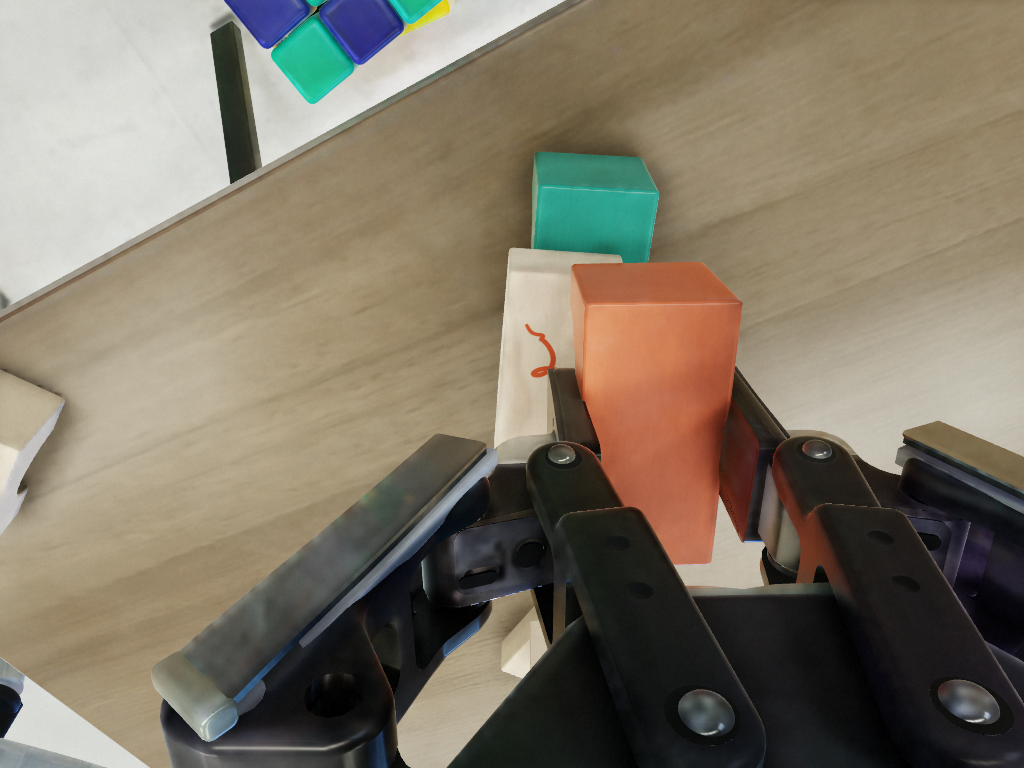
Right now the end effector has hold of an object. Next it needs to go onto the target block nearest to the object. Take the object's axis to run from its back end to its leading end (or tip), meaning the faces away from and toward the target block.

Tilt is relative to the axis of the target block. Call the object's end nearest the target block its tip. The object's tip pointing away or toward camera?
away
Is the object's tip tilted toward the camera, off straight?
No.
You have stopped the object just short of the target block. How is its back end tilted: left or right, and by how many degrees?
Right, 3°
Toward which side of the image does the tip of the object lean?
Left
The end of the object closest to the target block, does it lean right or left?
It leans left.
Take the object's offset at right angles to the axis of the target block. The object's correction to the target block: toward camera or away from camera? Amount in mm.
Away from camera, 4 mm.
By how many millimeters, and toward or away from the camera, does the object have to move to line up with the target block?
4 mm away from the camera.
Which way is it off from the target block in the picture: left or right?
Right
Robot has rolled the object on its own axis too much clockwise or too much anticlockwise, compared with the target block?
anticlockwise
